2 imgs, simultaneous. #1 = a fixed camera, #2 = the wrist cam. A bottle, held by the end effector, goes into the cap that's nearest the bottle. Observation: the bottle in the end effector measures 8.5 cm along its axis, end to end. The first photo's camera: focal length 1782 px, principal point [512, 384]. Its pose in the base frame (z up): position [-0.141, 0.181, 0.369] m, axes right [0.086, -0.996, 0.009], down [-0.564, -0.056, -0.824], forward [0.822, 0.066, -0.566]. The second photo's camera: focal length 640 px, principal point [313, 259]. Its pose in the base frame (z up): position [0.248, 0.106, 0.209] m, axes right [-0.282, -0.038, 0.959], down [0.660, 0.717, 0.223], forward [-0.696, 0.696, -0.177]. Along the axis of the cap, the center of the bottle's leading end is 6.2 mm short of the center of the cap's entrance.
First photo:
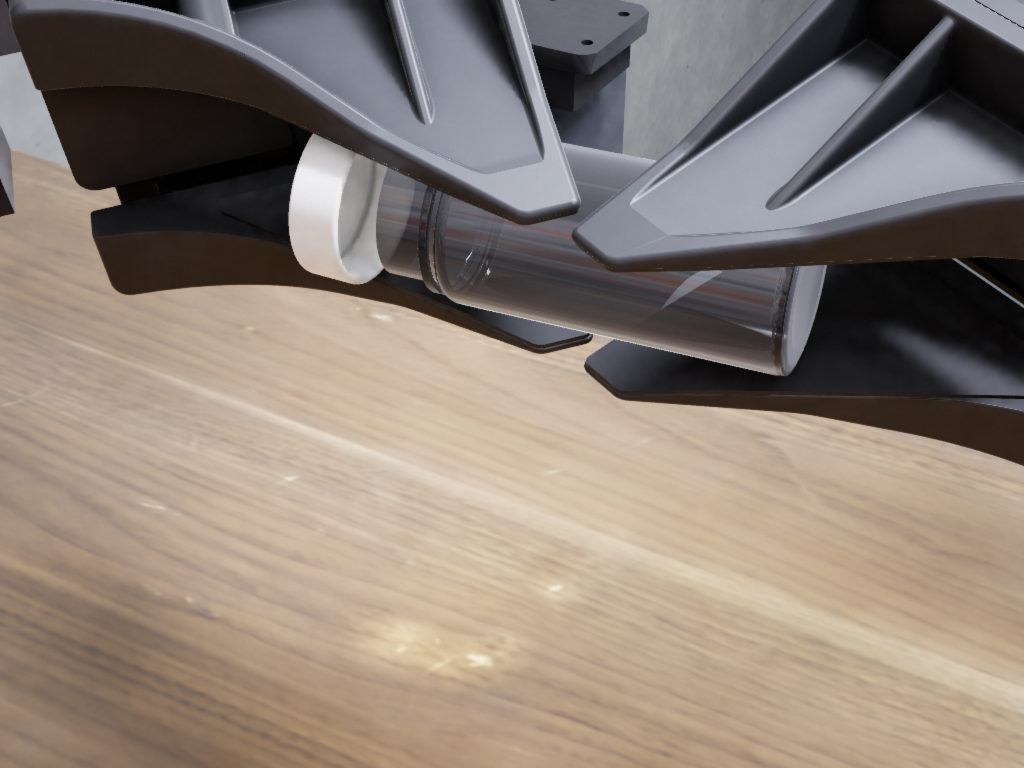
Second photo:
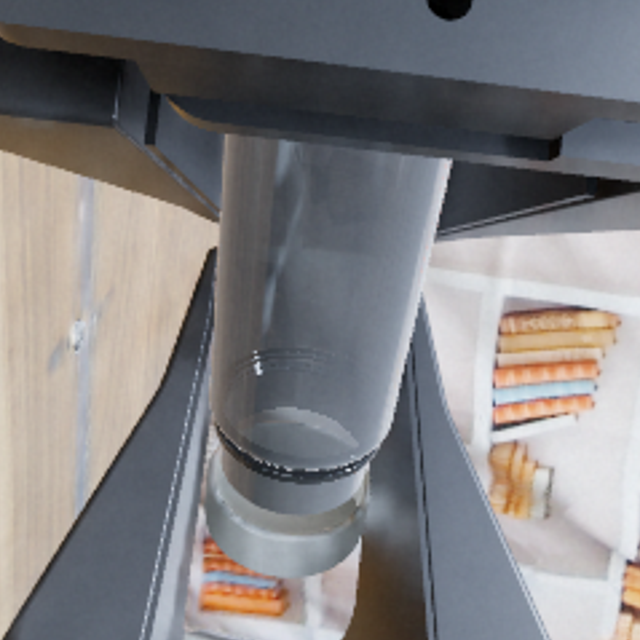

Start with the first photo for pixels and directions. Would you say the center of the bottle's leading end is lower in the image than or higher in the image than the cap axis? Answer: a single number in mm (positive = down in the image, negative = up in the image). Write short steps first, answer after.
Leading end at [407, 202], cap at [377, 202]
Gap along the axis ≈ 6.2 mm
Pushed straight in, it lands at [381, 195]
Its miss has a component of 7.0 px up in the image
Scale that way ≈ 4.81 px/mm
Offset = 7.0 / 4.81 = 1.5 mm
Answer: -1.5

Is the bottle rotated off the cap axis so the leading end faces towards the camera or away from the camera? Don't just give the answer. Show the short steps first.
If it were straight, the bottle would be seen about 65° from end-on
It's seen about 68° from end-on
Its tail end leans 68 - 65 = 3° away from the camera, so its leading end points towards the camera
Answer: towards

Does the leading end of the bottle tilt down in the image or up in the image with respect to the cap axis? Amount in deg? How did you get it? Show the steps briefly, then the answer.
Leading end at [407, 202]
50 mm back along its center line: [635, 250]
If it were straight, that would be at [631, 258]
The difference has a component of 8.9 px up in the image
At about 5.05 px/mm, that's 8.9 / 5.05 = 1.8 mm
Its tail end leans asin(1.8 / 50) = 2° that way, so its leading end points down in the image
Answer: down, 2°
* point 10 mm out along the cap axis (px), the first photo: [419, 212]
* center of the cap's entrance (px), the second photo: [290, 472]
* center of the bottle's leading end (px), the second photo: [293, 456]
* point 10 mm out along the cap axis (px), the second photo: [295, 435]
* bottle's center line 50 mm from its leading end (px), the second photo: [324, 242]
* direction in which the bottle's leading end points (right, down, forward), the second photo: [-0.12, 0.88, 0.46]
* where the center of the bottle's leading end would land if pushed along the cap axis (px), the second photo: [290, 479]
